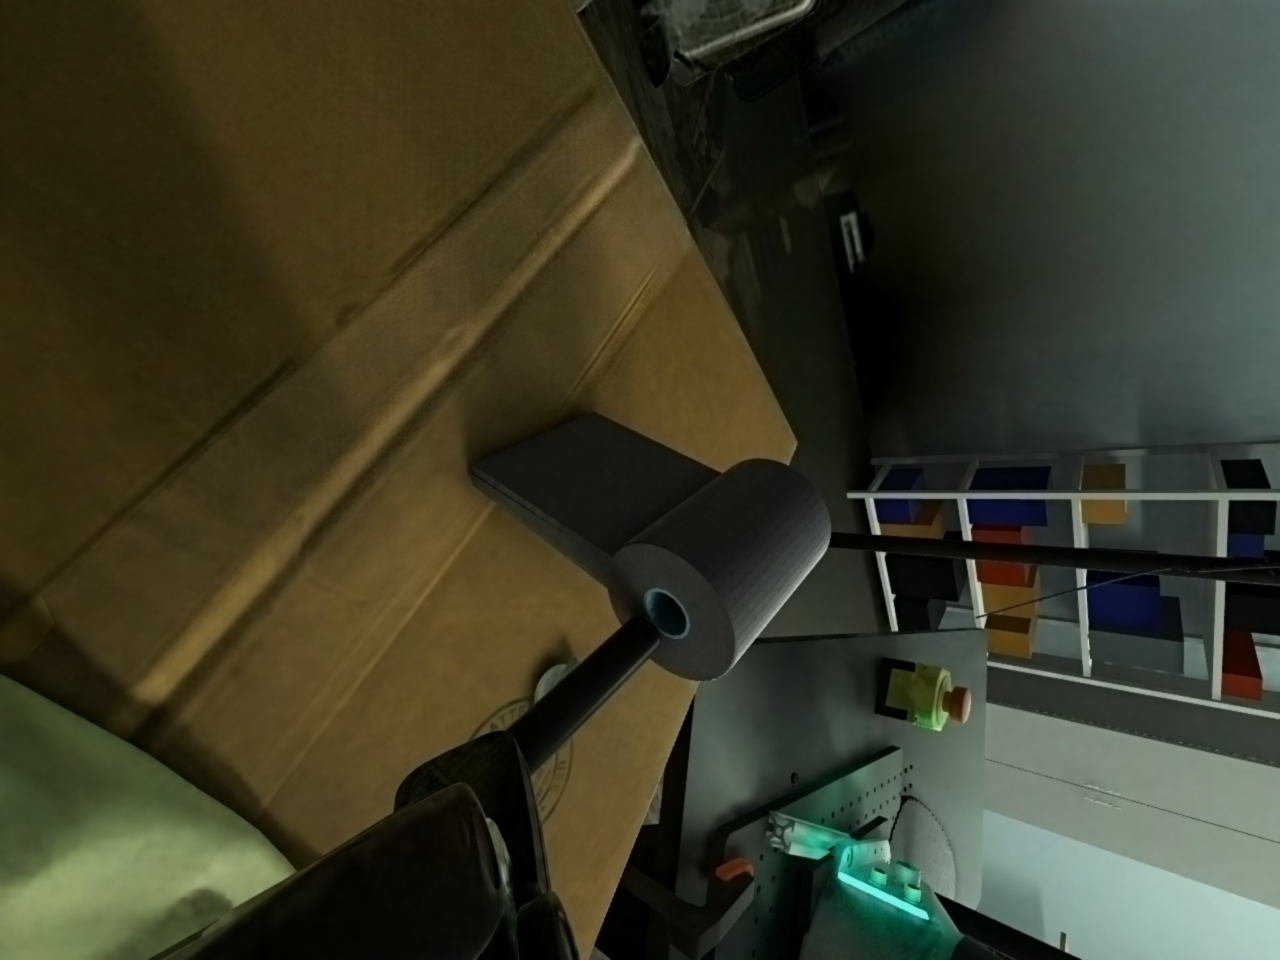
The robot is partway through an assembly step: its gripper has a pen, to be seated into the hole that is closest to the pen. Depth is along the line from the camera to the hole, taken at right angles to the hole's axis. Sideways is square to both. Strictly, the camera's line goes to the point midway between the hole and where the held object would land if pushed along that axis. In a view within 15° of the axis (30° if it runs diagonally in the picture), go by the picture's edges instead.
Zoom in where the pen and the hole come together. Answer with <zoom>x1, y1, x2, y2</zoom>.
<zoom>510, 570, 710, 770</zoom>
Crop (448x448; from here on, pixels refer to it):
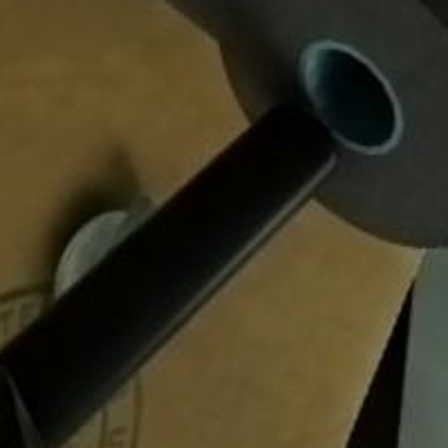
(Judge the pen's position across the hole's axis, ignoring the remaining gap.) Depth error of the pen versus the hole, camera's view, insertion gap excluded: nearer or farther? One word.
farther
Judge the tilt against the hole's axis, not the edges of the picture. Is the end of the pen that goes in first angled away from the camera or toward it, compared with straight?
toward
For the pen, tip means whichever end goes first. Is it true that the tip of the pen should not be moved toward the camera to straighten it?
Yes
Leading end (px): [310, 133]
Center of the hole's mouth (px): [349, 98]
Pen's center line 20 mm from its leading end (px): [189, 248]
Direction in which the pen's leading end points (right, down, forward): [0.64, -0.42, 0.64]
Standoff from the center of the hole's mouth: 1.1 mm
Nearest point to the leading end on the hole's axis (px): [343, 103]
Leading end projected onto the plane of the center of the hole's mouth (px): [316, 128]
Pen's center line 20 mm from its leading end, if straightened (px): [192, 244]
